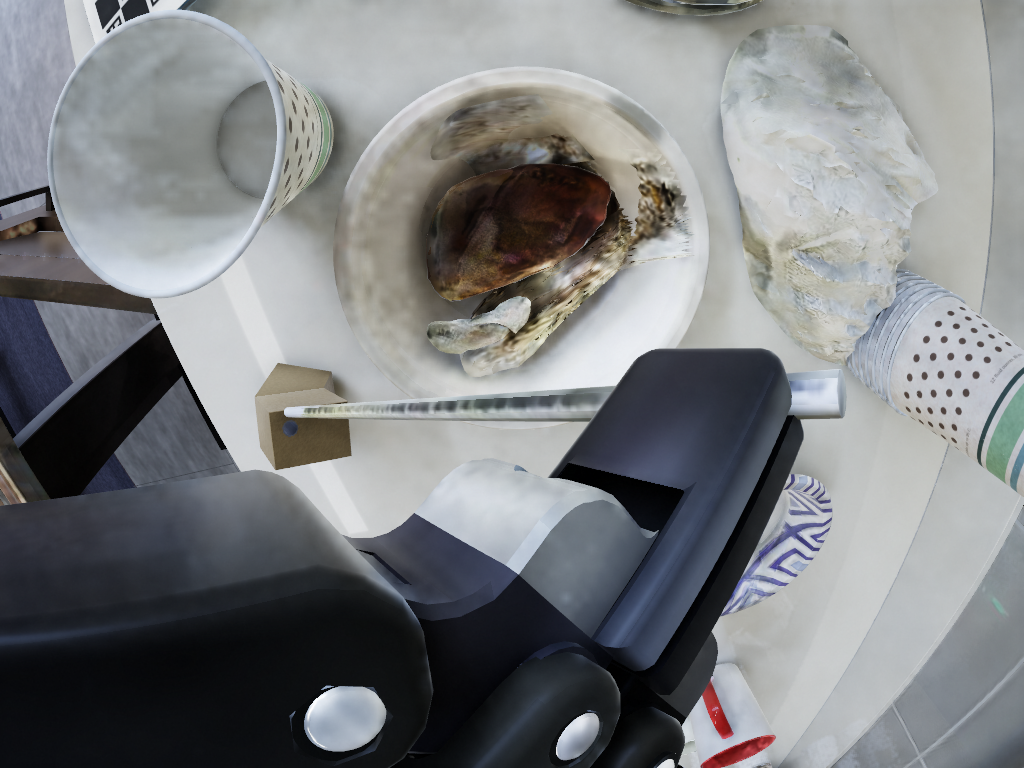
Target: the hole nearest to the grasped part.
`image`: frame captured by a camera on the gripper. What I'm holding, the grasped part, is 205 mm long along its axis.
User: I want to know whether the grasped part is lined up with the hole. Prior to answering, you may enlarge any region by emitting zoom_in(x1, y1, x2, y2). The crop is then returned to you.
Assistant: zoom_in(240, 370, 340, 470)
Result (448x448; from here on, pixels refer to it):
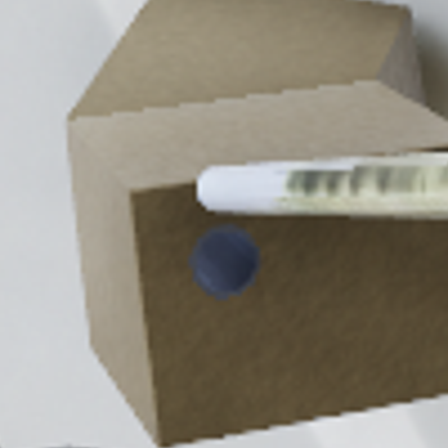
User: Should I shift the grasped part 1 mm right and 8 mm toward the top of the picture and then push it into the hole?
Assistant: Not yet. That move goes the wrong way. Swing the grasped part's tail end 3.7° left and 11.6° toward the bottom of the picture, pivoting on its leading end. Shift the grasped part 1 mm right and 8 mm toward the bottom of the picture. Then guide it straight in.
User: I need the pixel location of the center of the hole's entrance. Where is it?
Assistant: x=225, y=262
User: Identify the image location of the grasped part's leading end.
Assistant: x=218, y=189
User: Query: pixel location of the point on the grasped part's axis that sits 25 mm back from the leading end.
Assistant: x=294, y=188
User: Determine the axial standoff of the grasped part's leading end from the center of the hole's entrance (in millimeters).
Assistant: 3
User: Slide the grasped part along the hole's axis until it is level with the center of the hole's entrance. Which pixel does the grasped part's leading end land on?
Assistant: x=211, y=183
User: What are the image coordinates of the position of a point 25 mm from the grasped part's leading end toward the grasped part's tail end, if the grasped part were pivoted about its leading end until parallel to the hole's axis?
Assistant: x=283, y=248
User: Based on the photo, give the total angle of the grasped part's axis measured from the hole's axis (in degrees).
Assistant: 12.2
